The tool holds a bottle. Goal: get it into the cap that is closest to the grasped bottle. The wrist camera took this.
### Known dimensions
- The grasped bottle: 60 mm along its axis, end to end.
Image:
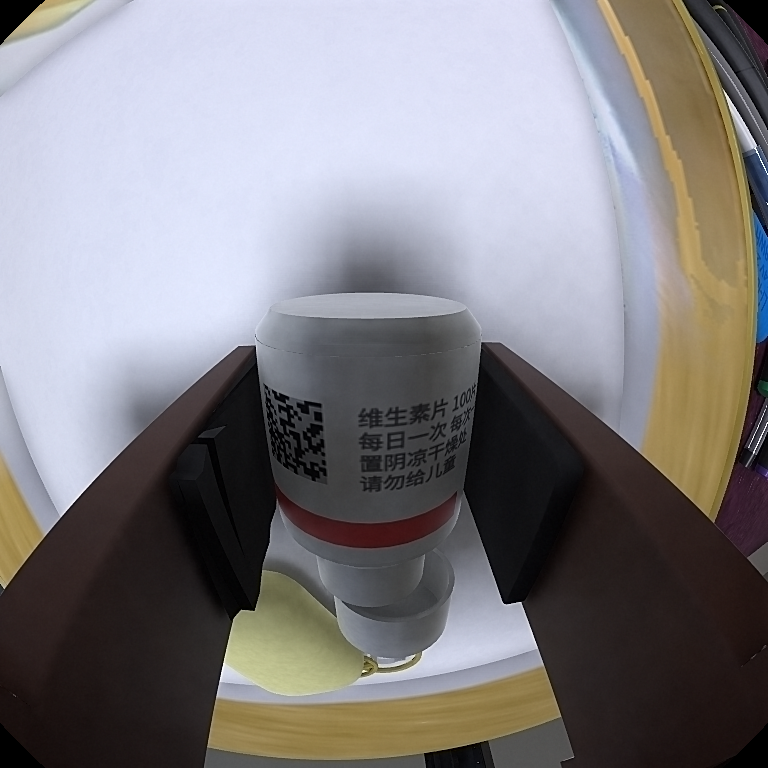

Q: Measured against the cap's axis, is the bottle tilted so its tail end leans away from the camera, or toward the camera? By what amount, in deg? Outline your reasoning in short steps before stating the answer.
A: If it were straight, the bottle would be seen about 44° from end-on
It's seen about 40° from end-on
Its tail end leans 44 - 40 = 4° toward the camera, so its leading end points away from the camera
Answer: toward, 4°
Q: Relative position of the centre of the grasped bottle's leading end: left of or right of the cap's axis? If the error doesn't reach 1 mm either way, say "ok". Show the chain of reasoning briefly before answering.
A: Leading end at (370, 565), cap at (393, 574)
Gap along the axis ≈ 4.6 mm
Pushed straight in, it lands at (371, 577)
Its miss has a component of 22.3 px left
Scale that way ≈ 4.07 px/mm
Offset = 22.3 / 4.07 = 5.5 mm
Answer: left
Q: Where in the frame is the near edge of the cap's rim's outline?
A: (394, 618)
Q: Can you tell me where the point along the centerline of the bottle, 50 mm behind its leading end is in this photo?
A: (368, 360)
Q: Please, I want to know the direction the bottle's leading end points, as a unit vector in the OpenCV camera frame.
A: [-0.01, 0.94, 0.35]
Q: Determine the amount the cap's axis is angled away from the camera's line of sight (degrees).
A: 43°
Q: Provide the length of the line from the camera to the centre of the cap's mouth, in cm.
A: 9.2 cm
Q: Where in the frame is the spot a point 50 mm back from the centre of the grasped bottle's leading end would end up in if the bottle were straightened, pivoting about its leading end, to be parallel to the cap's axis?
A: (367, 355)
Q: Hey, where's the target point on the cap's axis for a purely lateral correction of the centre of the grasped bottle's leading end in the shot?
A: (393, 561)
